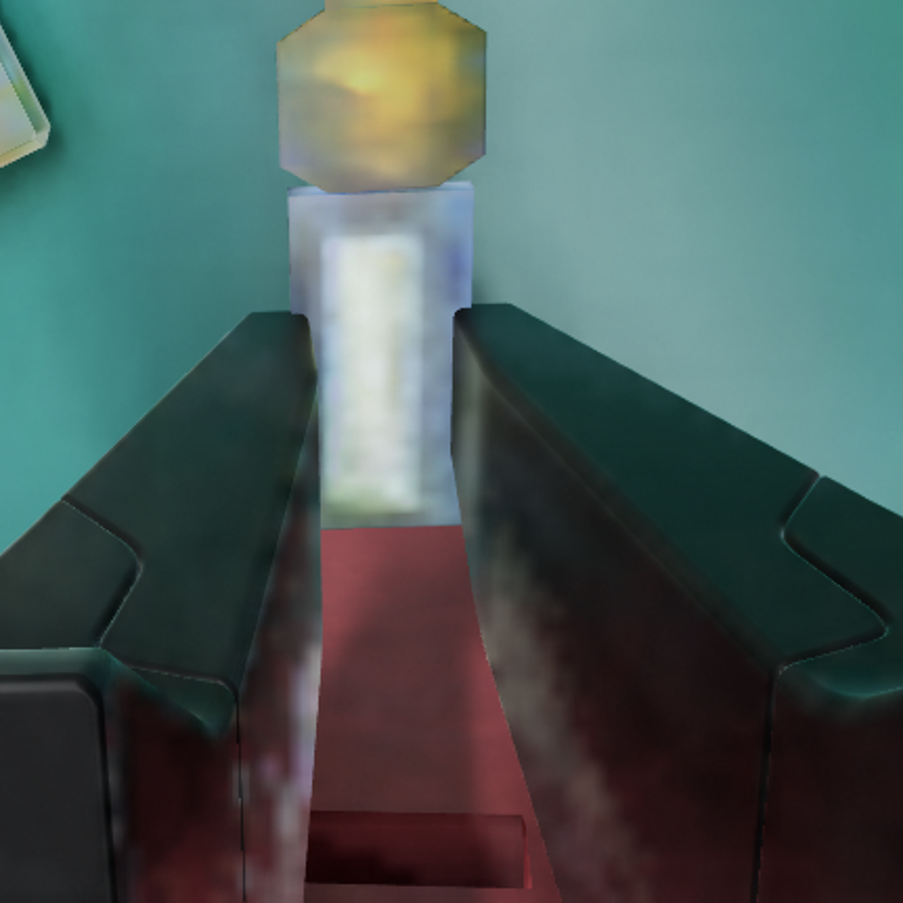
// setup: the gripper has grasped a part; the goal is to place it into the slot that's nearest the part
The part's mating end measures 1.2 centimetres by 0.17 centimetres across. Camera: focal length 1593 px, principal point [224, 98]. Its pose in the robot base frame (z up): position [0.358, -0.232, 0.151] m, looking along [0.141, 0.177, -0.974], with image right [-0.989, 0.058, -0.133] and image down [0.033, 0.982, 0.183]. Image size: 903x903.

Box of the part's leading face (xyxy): [294, 513, 466, 531]
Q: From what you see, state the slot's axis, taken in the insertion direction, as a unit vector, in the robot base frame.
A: [0.00, 1.00, 0.00]
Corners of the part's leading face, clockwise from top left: [294, 519], [463, 513], [466, 525], [295, 531]
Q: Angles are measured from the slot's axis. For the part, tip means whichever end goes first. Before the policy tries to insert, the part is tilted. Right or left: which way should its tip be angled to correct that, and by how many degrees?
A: Right, 2 degrees
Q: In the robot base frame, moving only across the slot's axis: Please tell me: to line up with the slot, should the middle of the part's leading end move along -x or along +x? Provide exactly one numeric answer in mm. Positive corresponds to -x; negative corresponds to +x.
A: 0.4
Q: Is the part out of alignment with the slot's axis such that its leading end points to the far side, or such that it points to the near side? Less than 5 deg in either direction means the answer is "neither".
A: Far side
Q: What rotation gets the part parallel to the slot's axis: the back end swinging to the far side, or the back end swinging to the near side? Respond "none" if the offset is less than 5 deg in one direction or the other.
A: Far side
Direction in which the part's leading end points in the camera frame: [0.04, 0.94, 0.35]
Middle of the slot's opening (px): [389, 848]
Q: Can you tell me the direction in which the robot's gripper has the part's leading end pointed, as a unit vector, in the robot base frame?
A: [0.04, 0.98, -0.17]
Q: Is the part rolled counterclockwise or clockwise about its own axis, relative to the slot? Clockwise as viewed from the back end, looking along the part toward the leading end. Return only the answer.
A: Counterclockwise
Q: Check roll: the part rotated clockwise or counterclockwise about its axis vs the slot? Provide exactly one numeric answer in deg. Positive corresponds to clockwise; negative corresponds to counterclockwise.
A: -7
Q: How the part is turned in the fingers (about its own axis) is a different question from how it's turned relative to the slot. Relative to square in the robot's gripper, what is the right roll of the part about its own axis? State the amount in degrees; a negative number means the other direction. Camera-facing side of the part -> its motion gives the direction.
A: 0
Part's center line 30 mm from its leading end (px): [377, 123]
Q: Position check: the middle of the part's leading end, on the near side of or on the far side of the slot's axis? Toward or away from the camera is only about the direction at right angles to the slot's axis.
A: Far side
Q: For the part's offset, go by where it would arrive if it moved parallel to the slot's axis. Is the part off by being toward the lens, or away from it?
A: Away from the lens, 12.2 mm.
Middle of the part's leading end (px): [380, 522]
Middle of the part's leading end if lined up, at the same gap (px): [378, 609]
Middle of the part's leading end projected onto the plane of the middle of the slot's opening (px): [389, 738]
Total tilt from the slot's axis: 10 deg
